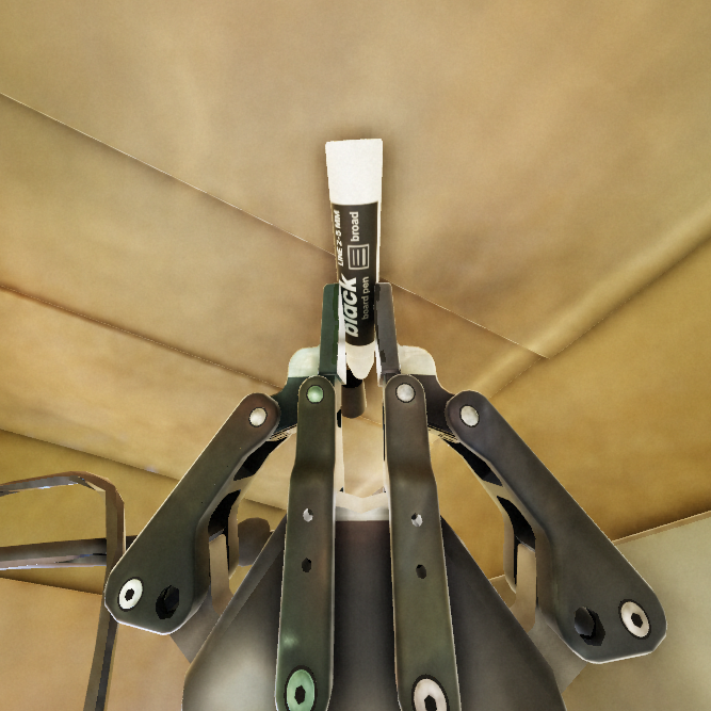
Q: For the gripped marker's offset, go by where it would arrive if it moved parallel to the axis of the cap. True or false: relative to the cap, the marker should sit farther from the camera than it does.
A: True
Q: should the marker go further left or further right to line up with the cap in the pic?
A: further left
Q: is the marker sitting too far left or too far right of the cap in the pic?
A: too far right
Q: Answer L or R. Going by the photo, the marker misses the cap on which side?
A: R
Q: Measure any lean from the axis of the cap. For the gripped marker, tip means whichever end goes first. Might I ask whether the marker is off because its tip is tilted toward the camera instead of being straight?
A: No
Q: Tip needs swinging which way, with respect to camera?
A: Toward the camera.
